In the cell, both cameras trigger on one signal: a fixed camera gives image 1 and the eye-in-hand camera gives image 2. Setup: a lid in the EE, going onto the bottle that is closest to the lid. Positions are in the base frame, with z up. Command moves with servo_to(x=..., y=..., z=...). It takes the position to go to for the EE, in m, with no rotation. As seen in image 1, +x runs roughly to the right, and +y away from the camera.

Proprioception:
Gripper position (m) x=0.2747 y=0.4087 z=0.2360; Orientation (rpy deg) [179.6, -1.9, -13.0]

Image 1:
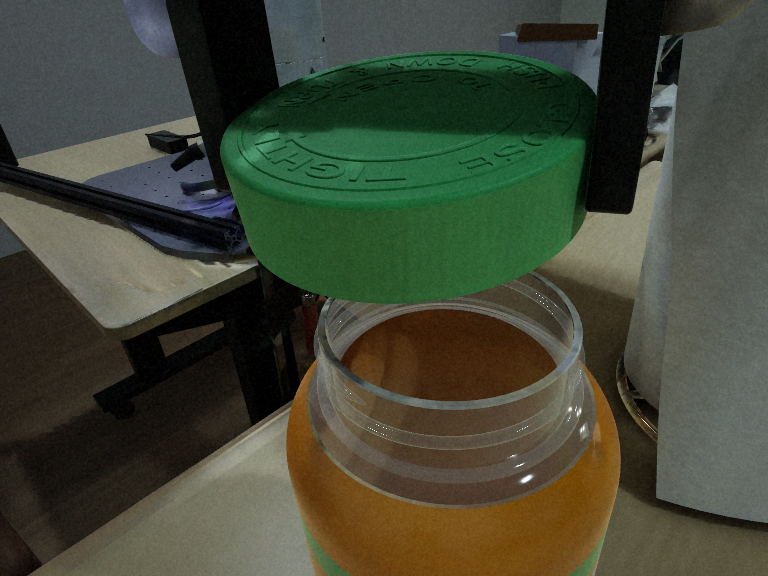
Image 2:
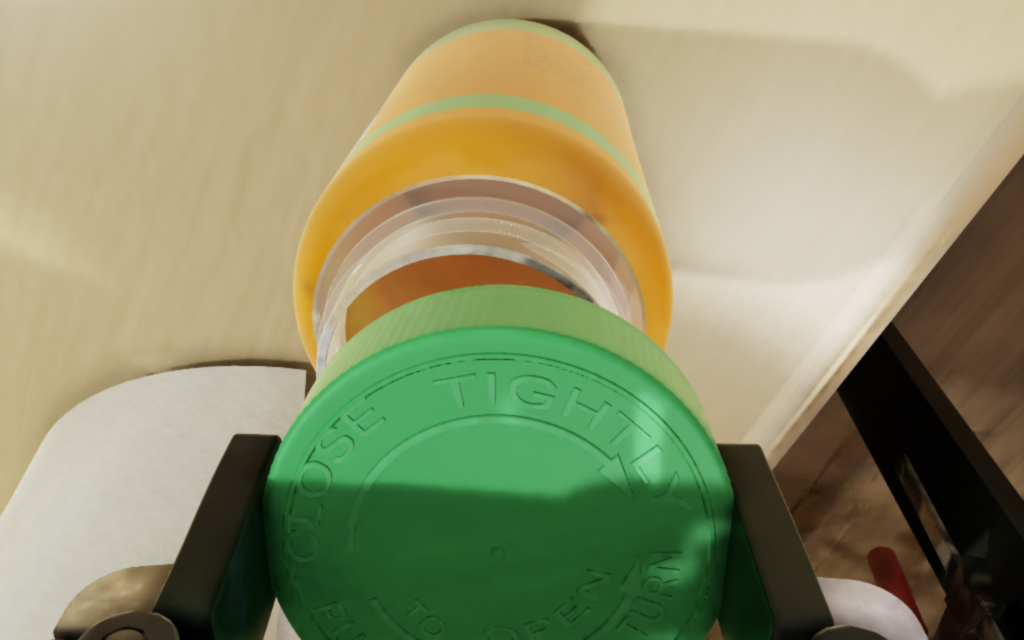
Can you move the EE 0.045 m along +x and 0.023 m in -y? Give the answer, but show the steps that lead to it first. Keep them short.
Now at x=0.2747 y=0.4087 z=0.2360
Move by x=0.0450 y=-0.0230 z=0.0000
x: 0.2747 + 0.0450 = 0.3197
y: 0.4087 - 0.0230 = 0.3857
z: 0.2360 + 0.0000 = 0.2360
Final answer: servo_to(x=0.3197, y=0.3857, z=0.2360)
